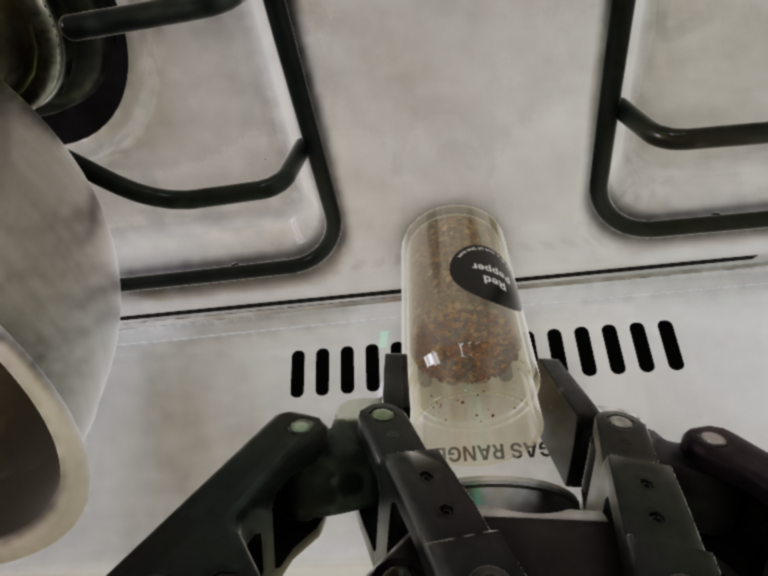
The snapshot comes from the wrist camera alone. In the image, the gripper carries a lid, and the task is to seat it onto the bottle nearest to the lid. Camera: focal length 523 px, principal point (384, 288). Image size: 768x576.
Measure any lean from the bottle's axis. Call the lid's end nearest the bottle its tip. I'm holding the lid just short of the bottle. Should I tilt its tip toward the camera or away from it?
Away from the camera.
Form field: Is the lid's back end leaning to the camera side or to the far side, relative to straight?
The back end leans 9° to the far side.
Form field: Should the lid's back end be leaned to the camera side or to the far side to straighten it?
The back end should be leaned 9° to the camera side.
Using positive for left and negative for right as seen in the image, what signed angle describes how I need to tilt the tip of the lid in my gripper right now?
2°
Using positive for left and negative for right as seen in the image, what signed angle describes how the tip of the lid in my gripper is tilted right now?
-2°
